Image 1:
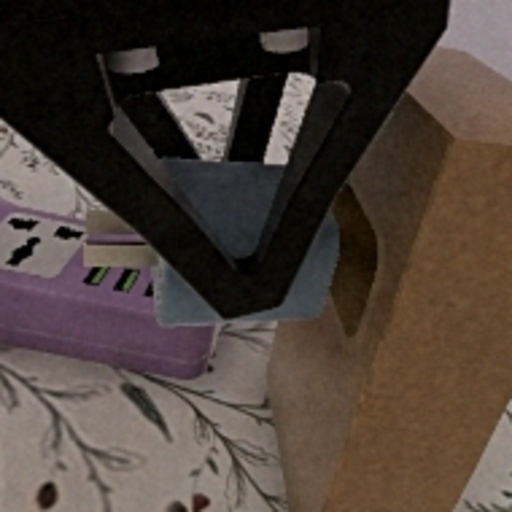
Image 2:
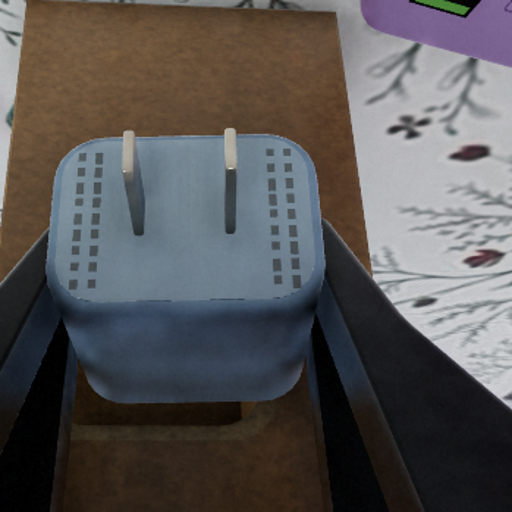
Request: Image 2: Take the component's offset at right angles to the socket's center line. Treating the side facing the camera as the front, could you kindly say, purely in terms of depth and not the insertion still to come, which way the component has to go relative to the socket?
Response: Toward the front
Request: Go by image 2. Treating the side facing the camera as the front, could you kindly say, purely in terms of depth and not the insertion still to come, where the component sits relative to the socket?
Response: Behind it
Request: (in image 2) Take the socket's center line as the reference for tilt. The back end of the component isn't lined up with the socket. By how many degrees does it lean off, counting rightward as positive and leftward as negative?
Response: -5.6°
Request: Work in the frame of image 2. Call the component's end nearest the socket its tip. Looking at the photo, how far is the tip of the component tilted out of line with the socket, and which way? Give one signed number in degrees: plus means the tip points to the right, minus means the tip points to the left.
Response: 5.6°
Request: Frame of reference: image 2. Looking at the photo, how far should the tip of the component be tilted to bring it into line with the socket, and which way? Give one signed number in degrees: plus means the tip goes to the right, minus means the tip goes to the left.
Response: -5.6°
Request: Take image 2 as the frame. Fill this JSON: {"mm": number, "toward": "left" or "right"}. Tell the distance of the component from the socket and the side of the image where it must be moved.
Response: {"mm": 6.8, "toward": "left"}
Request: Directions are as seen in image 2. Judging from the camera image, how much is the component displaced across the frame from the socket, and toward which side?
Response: 6.8 mm toward the right
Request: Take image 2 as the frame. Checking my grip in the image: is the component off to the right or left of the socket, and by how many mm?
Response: Right, 6.8 mm
